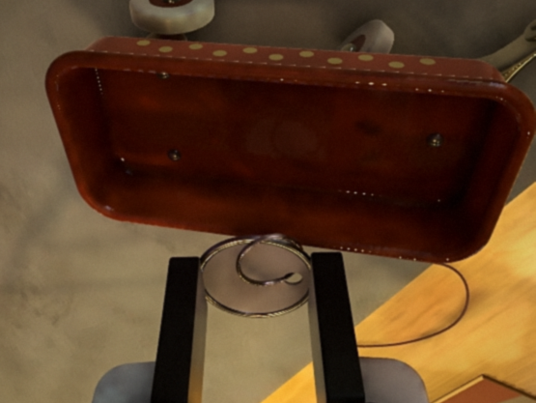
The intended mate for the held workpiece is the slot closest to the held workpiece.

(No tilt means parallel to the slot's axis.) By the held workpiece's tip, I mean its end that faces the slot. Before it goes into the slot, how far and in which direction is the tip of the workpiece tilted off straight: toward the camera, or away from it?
2° away from the camera
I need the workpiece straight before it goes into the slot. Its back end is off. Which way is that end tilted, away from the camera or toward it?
Toward the camera.
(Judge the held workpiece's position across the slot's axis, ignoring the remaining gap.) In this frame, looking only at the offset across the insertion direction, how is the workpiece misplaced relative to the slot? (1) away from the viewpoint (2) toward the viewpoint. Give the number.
1
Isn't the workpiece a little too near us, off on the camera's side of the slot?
No
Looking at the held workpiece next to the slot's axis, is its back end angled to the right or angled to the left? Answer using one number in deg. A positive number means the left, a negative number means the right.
-11
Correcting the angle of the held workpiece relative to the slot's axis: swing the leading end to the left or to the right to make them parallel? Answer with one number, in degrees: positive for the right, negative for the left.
11
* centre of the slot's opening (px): (267, 168)
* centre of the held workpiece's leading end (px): (259, 272)
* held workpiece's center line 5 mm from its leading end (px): (259, 288)
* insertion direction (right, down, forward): [0.22, -0.67, 0.71]
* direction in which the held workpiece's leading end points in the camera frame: [0.03, -0.68, 0.73]
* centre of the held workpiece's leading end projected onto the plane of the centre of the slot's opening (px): (264, 249)
